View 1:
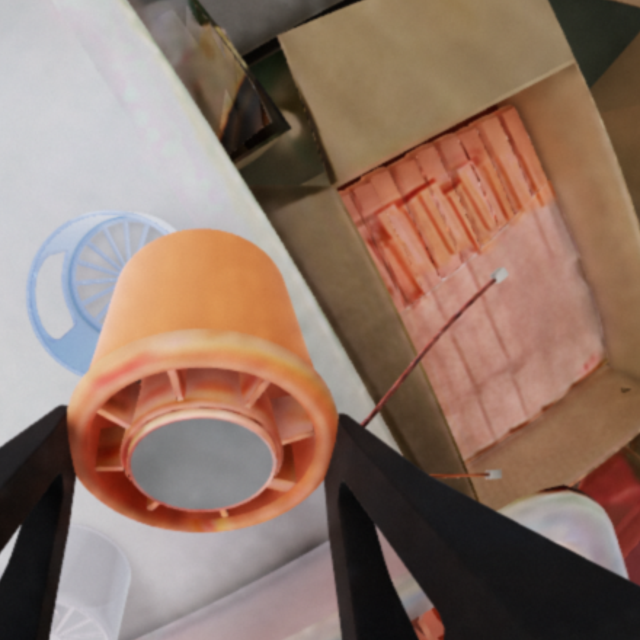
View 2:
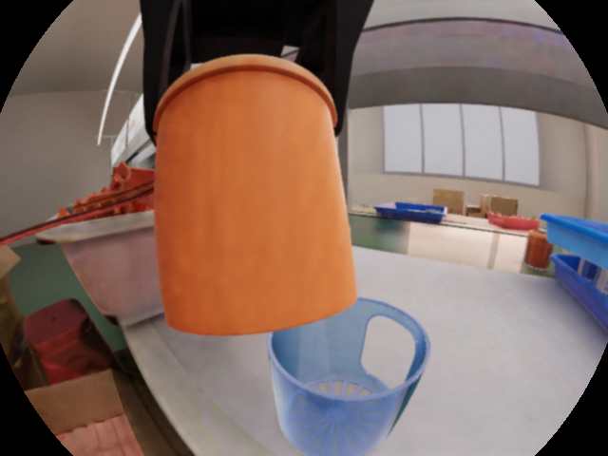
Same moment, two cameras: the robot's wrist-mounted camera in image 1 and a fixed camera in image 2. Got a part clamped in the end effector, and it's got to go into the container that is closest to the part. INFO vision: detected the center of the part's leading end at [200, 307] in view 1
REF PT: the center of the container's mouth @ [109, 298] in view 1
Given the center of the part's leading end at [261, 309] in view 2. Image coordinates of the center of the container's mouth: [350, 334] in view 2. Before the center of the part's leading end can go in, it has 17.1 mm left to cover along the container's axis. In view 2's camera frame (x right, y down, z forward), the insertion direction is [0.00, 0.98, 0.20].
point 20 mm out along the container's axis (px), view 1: [98, 310]
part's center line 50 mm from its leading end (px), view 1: [201, 436]
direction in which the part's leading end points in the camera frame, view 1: [0.00, -0.53, 0.85]
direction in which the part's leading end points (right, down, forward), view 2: [0.14, 0.97, -0.18]
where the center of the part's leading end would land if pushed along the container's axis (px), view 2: [266, 356]
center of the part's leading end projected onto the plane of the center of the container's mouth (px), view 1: [200, 297]
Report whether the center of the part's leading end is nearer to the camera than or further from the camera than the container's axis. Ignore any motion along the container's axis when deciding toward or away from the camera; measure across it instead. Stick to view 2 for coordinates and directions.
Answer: nearer
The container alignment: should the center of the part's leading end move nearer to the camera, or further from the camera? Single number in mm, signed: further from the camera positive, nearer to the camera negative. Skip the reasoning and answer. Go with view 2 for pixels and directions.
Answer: 12
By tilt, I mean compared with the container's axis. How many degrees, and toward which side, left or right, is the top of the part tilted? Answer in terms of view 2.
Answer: 10 degrees, left
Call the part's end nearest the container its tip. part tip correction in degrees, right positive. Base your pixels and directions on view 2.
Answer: -10
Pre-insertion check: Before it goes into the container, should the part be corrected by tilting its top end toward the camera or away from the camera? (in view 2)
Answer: Its top end should be tilted 21° toward the camera.
